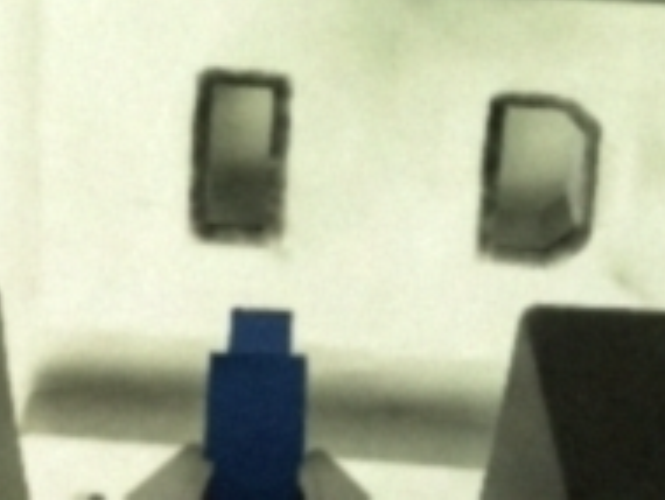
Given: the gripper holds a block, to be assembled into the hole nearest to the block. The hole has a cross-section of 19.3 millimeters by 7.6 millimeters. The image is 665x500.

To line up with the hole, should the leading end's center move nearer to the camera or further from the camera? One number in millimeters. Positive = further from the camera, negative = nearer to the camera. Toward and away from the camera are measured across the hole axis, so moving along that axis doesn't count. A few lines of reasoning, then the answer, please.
Leading end at [260, 392], hole at [238, 158]
Gap along the axis ≈ 29.7 mm
Pushed straight in, it lands at [271, 230]
Its miss has a component of 68.6 px further from the camera
Scale that way ≈ 7.32 px/mm
Offset = 68.6 / 7.32 = 9.4 mm
Final answer: -9.4
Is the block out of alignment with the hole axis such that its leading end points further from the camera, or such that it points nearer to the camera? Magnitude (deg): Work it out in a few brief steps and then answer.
Leading end at [260, 392]
10 mm back along its center line: [257, 449]
If it were straight, that would be at [256, 460]
The difference has a component of 10.6 px nearer to the camera
At about 8.82 px/mm, that's 10.6 / 8.82 = 1.2 mm
Its tail end leans asin(1.2 / 10) = 7° that way, so its leading end points further from the camera
Final answer: further, 7°
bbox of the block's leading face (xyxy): [229, 307, 292, 475]
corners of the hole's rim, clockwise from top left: [212, 84], [274, 88], [265, 231], [204, 226]
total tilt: 7°
